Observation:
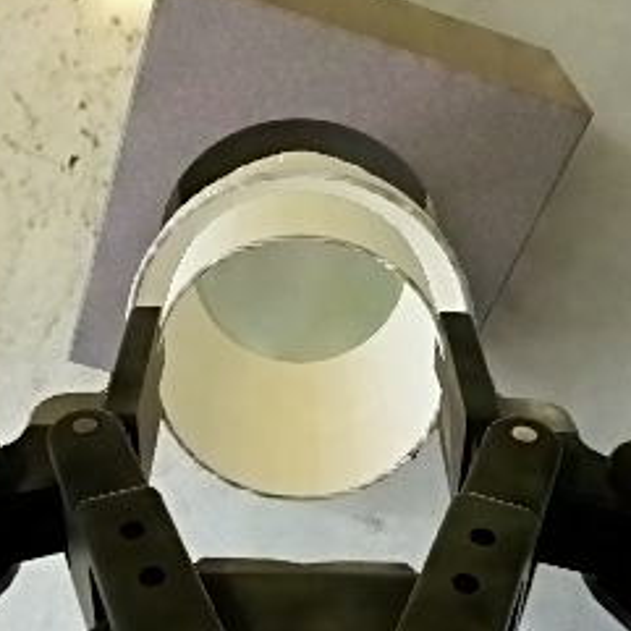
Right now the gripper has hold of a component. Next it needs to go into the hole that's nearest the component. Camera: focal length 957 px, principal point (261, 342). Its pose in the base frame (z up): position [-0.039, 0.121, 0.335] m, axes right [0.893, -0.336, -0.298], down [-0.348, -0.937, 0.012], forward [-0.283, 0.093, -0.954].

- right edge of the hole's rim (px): (438, 261)

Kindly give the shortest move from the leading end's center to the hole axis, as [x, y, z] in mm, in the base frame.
[-0.3, 0.1, 0.1]
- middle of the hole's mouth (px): (298, 254)
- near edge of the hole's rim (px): (306, 118)
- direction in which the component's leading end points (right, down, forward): [0.04, -0.42, 0.91]
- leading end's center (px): (299, 262)

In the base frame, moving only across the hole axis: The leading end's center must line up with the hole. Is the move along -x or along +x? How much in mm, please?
-x, 0.3 mm
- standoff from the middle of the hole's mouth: 4.7 mm

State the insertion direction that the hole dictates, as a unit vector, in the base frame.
[0.00, 0.56, -0.83]

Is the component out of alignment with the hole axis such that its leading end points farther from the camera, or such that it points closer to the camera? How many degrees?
farther, 8 degrees

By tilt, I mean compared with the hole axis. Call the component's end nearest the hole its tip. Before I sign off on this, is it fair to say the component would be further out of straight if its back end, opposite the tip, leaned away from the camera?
No
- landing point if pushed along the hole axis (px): (299, 254)

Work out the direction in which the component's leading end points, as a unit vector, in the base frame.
[-0.08, 0.47, -0.88]
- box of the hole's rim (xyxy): [159, 118, 439, 370]

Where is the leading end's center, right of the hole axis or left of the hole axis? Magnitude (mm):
right, 0.3 mm
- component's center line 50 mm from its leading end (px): (299, 345)

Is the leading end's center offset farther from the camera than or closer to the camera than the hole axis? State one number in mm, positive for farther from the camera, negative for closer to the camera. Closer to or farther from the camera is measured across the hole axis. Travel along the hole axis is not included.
0.0
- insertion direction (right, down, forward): [0.06, -0.53, 0.84]
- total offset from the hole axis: 0.3 mm
